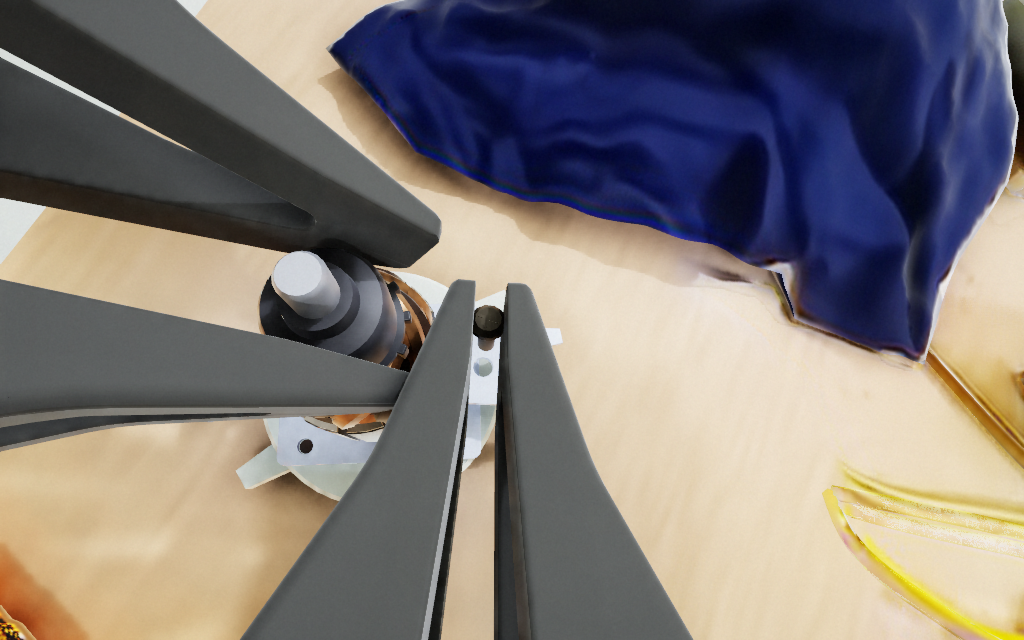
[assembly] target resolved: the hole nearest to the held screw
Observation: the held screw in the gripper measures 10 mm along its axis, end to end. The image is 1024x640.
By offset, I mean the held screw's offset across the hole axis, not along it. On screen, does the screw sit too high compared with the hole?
No
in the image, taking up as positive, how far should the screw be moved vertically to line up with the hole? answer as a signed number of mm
+1.6 mm
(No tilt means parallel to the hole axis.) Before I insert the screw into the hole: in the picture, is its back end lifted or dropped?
Lifted
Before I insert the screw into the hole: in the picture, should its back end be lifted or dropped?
Dropped
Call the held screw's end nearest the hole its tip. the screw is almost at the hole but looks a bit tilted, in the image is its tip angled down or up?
its tip is angled down.
